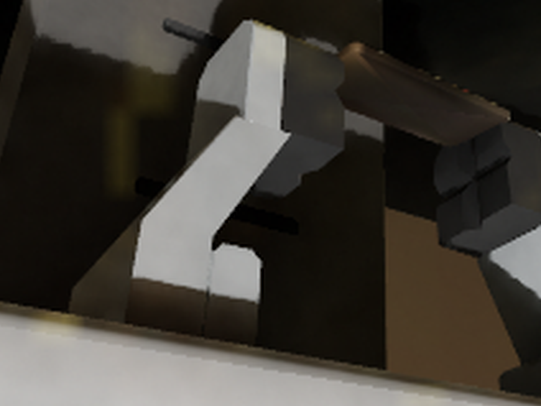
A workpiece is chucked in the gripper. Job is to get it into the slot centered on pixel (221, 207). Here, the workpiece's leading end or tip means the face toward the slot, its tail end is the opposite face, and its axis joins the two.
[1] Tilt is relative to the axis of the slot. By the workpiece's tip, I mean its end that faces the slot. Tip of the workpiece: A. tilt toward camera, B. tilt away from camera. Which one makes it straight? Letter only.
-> A
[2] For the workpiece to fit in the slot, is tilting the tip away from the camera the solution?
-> No
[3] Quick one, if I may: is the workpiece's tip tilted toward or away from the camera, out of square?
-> Away
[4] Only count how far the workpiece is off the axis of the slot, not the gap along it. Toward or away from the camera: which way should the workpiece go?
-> Toward the camera
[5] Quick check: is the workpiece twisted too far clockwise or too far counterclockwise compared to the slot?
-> clockwise
